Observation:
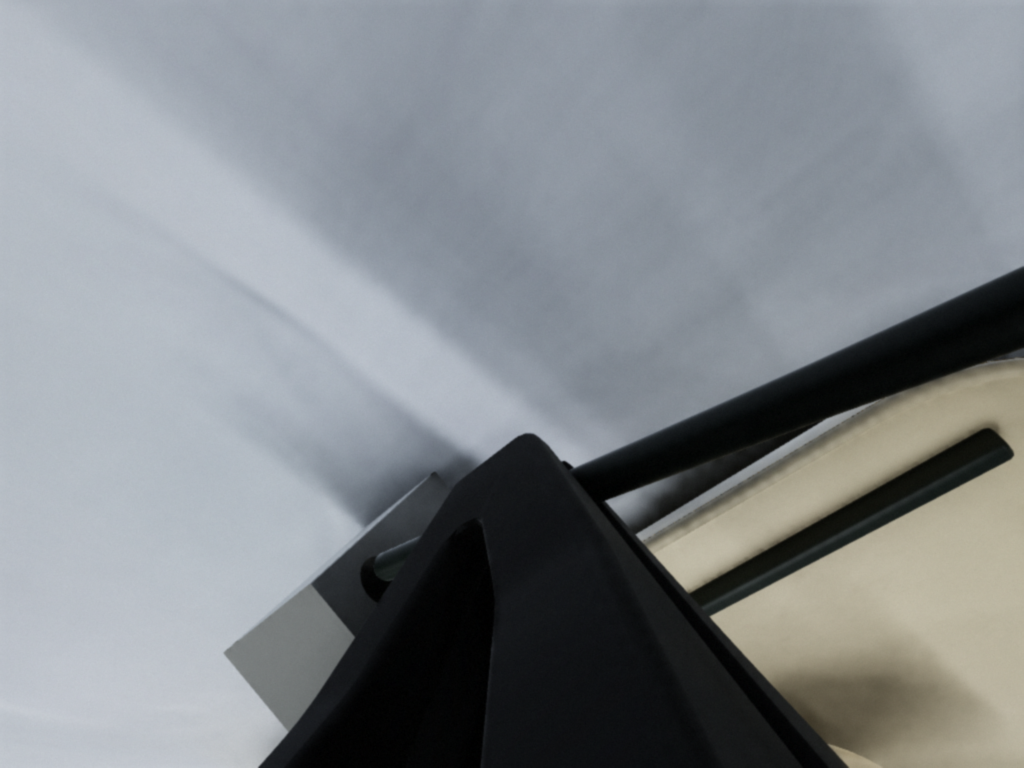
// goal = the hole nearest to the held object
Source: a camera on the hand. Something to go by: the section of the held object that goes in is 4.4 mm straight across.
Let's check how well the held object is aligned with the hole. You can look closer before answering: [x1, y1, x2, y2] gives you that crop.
[290, 530, 440, 680]
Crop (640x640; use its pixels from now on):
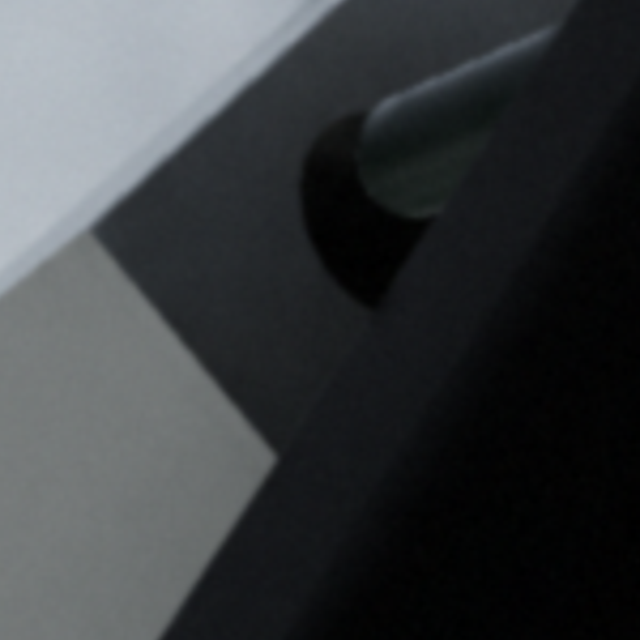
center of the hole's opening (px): (392, 214)
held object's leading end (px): (396, 161)
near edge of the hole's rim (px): (323, 266)
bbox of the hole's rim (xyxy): [299, 112, 481, 321]
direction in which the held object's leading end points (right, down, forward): [-0.68, 0.41, 0.60]
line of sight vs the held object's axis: 34.6°
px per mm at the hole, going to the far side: 19.6
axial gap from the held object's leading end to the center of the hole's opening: 5 mm
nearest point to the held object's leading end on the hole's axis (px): (471, 156)
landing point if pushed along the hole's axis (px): (317, 221)

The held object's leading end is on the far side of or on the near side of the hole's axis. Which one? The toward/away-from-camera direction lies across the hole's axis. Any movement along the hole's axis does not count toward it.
near side

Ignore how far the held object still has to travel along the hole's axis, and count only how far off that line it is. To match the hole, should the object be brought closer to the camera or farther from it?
Farther

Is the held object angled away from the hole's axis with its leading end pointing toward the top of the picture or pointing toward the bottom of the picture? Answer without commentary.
up

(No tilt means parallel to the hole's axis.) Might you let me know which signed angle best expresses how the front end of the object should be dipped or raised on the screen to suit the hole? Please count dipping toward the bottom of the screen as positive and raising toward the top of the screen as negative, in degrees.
+8.8°

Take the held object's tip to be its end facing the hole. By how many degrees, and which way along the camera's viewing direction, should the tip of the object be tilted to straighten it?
11.7° toward the camera
